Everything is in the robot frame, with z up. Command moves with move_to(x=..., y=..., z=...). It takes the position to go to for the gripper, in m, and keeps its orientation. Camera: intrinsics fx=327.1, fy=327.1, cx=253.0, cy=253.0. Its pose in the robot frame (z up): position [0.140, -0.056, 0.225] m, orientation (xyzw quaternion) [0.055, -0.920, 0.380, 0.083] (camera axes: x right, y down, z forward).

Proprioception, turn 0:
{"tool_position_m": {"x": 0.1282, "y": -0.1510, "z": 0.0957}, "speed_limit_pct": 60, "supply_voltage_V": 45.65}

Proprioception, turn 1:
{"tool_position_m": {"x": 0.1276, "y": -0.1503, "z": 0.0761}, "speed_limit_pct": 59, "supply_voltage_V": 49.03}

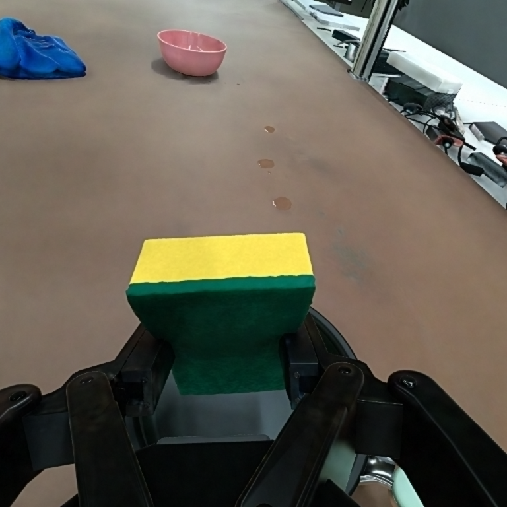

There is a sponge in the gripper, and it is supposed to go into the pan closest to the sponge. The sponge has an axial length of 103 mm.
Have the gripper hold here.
move_to(x=0.1276, y=-0.1503, z=0.0761)
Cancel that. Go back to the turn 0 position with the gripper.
move_to(x=0.1282, y=-0.1510, z=0.0957)
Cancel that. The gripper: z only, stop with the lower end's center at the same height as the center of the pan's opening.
move_to(x=0.1276, y=-0.1503, z=0.0574)
